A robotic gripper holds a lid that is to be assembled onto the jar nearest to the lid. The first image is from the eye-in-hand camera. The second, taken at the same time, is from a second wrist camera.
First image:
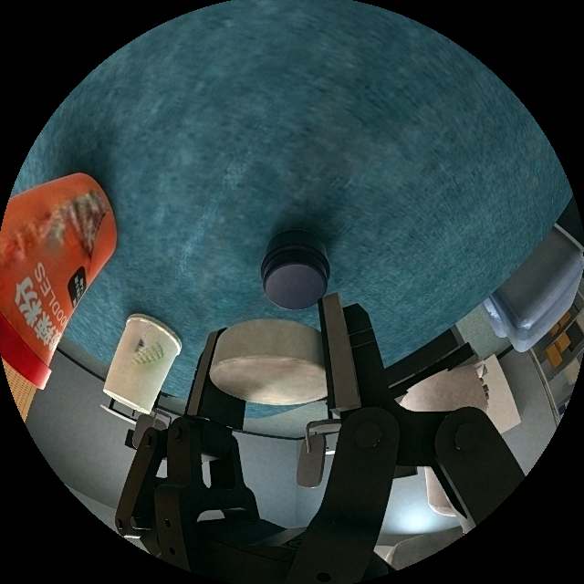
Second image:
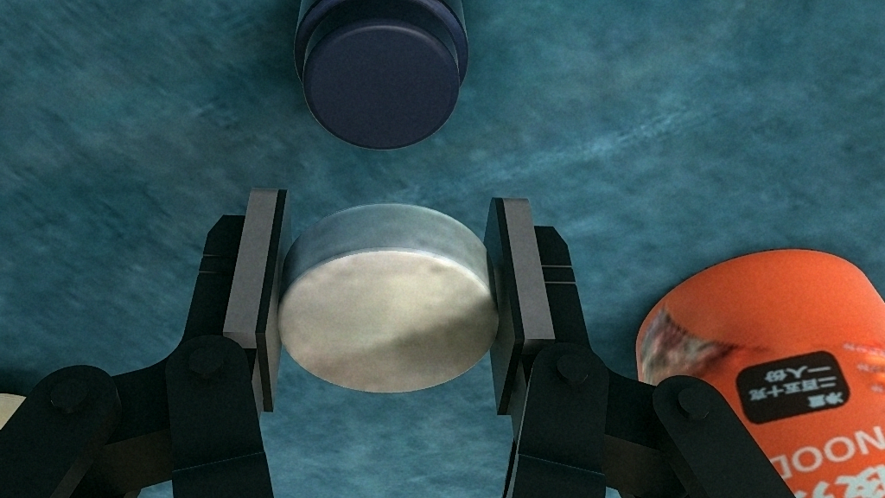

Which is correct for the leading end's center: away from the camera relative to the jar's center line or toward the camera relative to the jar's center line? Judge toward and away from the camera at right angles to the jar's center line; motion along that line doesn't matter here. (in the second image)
away

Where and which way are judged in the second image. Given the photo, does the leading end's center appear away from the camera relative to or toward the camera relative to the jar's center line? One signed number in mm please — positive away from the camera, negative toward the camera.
+11
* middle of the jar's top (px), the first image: (295, 289)
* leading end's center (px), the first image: (275, 354)
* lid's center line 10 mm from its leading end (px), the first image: (273, 381)
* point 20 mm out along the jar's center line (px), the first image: (295, 318)
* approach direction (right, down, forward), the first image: [0.02, -0.67, 0.74]
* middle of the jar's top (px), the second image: (381, 92)
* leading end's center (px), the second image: (388, 279)
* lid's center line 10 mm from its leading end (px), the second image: (388, 319)
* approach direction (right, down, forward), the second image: [-0.04, -0.71, 0.70]
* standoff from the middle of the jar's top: 45 mm
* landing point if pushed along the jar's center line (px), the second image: (388, 134)
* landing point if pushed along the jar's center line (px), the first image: (281, 274)

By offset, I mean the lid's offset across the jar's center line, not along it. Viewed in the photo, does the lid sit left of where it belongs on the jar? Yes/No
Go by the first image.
Yes
